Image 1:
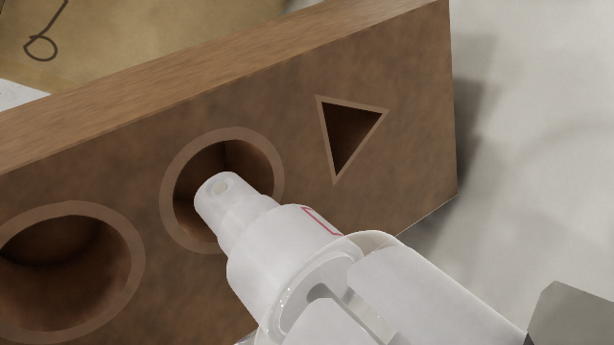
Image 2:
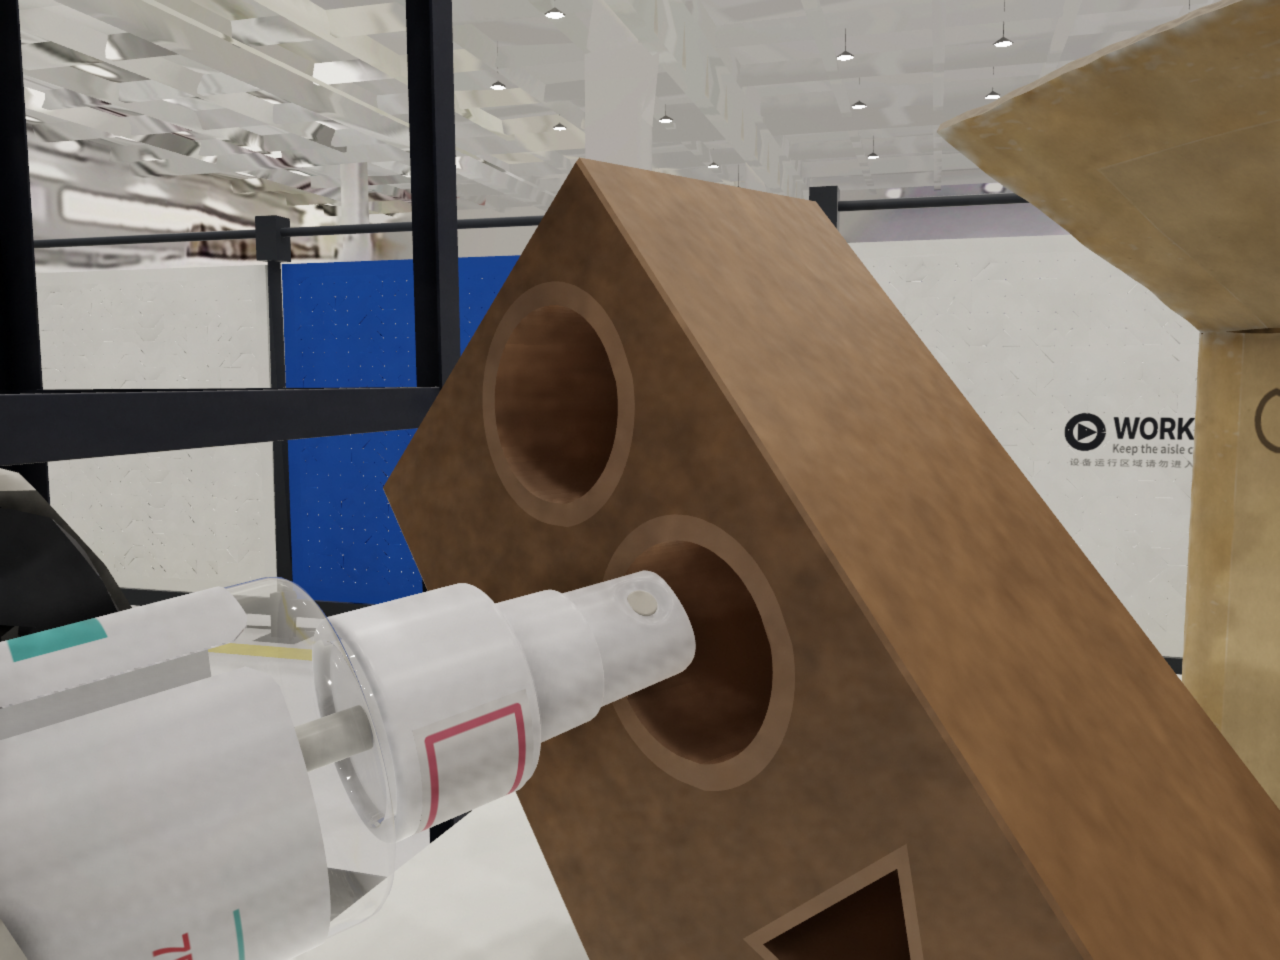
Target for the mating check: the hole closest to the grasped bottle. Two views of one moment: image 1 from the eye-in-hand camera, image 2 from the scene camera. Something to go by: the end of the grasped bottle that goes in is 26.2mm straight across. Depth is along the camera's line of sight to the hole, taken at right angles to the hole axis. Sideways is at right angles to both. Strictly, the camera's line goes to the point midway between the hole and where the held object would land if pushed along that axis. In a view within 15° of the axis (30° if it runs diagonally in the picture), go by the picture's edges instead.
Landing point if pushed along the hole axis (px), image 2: (686, 615)
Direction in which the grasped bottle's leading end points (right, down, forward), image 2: [0.81, -0.21, 0.55]
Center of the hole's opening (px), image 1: (226, 192)
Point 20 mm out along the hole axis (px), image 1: (260, 219)
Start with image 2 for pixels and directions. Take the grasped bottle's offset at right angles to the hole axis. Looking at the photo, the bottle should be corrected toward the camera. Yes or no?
No
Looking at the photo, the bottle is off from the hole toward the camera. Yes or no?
Yes
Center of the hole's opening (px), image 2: (685, 651)
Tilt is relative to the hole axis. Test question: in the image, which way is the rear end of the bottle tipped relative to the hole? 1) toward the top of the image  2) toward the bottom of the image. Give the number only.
2
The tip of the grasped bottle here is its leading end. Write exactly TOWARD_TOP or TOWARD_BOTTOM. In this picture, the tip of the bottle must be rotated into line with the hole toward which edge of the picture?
TOWARD_BOTTOM
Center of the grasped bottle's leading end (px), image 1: (217, 193)
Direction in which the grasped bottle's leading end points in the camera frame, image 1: [-0.61, -0.46, 0.64]
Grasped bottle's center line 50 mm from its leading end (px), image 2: (306, 747)
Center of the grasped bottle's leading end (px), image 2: (664, 620)
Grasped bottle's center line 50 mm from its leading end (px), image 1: (336, 313)
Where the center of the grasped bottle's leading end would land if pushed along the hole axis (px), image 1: (211, 188)
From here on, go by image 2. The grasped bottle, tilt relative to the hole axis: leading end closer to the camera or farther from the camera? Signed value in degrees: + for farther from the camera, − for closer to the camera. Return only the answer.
-10
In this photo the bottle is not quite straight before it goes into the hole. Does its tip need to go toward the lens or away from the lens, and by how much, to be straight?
Away from the lens, 10°
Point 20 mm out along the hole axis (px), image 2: (576, 679)
